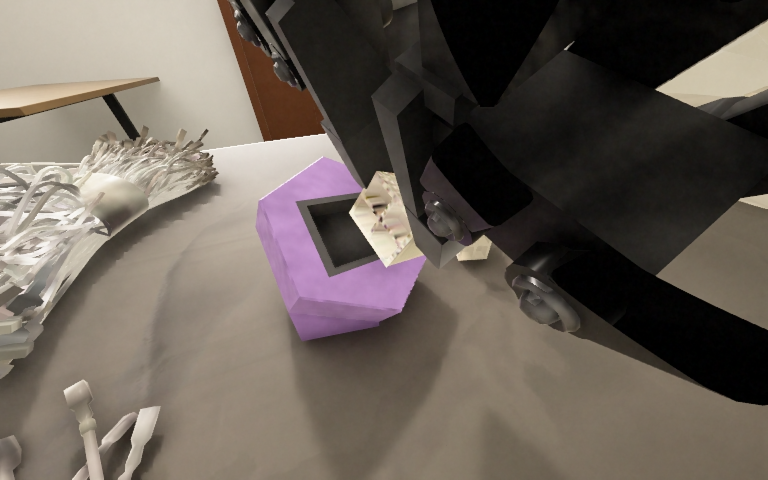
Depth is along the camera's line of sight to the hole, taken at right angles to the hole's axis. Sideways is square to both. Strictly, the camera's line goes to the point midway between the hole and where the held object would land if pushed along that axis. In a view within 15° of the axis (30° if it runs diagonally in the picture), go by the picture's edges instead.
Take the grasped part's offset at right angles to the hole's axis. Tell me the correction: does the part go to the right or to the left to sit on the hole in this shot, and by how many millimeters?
To the left, 10.4 millimeters
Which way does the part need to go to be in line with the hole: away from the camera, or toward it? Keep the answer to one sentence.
It needs to go away from the camera.
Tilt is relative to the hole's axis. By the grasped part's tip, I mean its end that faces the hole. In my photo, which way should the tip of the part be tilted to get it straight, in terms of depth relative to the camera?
Away from the camera
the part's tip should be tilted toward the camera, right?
no
